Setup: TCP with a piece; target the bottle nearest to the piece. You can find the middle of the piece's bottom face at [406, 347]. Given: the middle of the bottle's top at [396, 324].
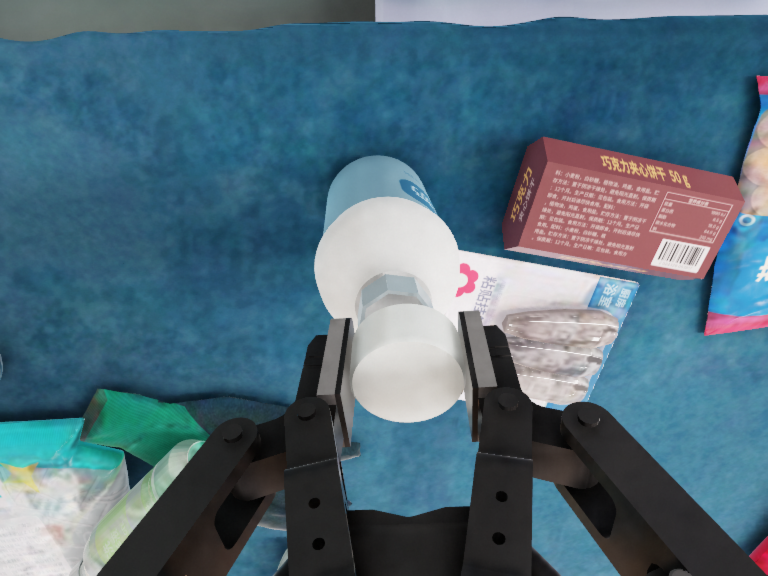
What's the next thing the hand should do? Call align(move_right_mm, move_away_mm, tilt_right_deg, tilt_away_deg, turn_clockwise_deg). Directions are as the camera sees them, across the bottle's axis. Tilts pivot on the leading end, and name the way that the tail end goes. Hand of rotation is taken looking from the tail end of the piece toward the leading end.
align(-2.0, 7.4, 5, -6, 0)
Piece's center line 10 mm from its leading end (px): [407, 368]
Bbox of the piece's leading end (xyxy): [352, 303, 460, 386]
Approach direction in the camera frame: [-0.06, -0.46, 0.89]
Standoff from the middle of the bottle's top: 27.4 mm
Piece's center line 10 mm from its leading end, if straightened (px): [409, 365]
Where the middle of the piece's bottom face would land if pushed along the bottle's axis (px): [398, 307]
